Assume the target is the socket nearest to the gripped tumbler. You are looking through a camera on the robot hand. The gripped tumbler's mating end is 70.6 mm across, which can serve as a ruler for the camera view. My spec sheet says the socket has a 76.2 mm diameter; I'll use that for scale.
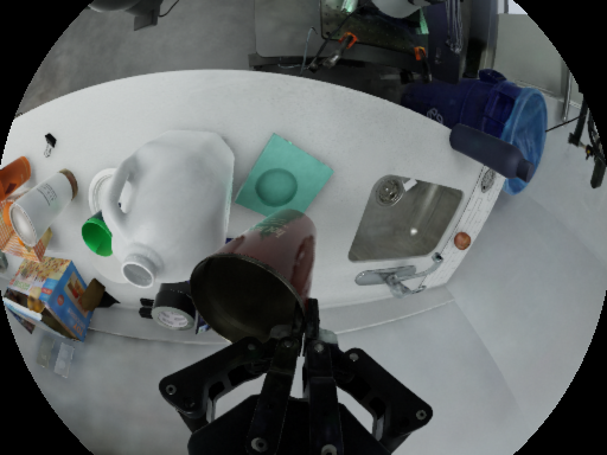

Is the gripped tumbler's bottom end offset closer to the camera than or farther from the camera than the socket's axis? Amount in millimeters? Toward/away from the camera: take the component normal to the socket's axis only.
Can't tell exactly from this view: somewhere between 5.0 mm closer and 5.0 mm farther. I'd look again from closer, or from another side.
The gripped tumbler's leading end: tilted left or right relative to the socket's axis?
right
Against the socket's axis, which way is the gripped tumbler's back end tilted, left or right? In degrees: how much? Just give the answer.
left, 19.3°
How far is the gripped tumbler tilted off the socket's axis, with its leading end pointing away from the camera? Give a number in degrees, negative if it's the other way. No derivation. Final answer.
20.9
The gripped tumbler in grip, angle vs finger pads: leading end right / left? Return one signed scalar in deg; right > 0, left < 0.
6.8
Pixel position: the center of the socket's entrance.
(276, 188)
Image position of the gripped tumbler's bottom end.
(290, 235)
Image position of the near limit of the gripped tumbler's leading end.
(286, 208)
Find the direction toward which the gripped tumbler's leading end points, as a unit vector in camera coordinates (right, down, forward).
[0.18, -0.34, 0.92]
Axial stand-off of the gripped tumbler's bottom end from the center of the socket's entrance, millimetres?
Can't tell exactly from this far: roughly 108 to 147 mm. A closer look would settle it.
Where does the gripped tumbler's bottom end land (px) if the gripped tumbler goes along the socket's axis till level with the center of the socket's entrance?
(276, 187)
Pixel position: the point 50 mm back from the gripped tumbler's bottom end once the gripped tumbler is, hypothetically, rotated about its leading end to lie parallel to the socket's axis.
(298, 264)
